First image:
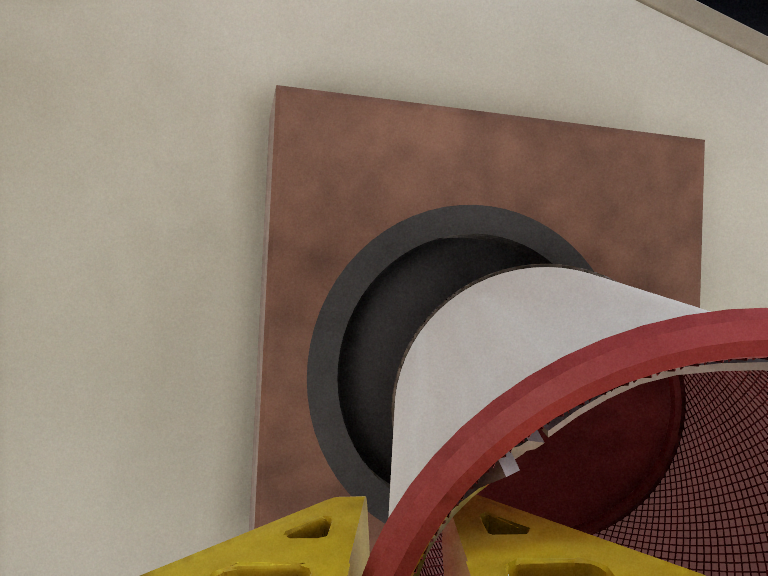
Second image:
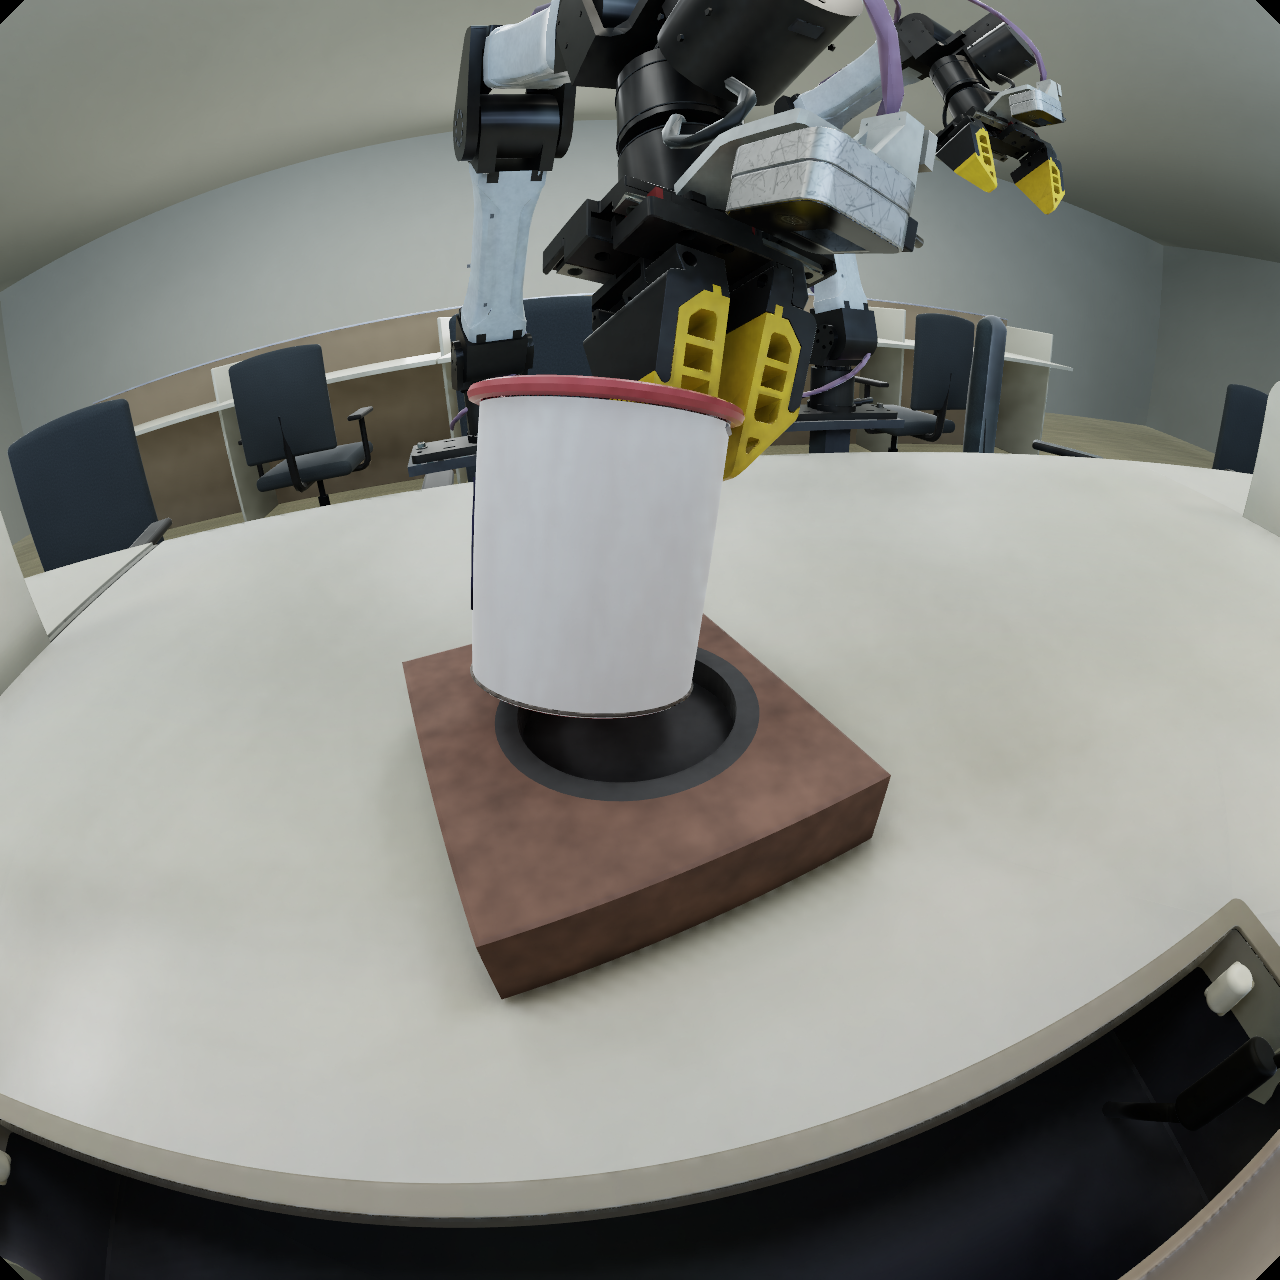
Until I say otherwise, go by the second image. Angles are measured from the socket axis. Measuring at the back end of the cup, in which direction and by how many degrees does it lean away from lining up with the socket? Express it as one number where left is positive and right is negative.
-9°
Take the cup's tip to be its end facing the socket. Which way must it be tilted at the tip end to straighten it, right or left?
right
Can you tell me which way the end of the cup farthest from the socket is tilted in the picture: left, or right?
Right
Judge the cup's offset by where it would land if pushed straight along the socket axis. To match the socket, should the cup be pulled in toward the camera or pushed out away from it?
Pulled in
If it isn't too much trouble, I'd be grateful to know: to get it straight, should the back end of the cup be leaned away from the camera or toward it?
Toward
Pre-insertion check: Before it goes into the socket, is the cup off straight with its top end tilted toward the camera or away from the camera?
Its top end is tilted 15° away from the camera.
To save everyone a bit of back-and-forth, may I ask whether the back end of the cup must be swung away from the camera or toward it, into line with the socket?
Toward
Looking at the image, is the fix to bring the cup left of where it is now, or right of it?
The fix is to bring it right.
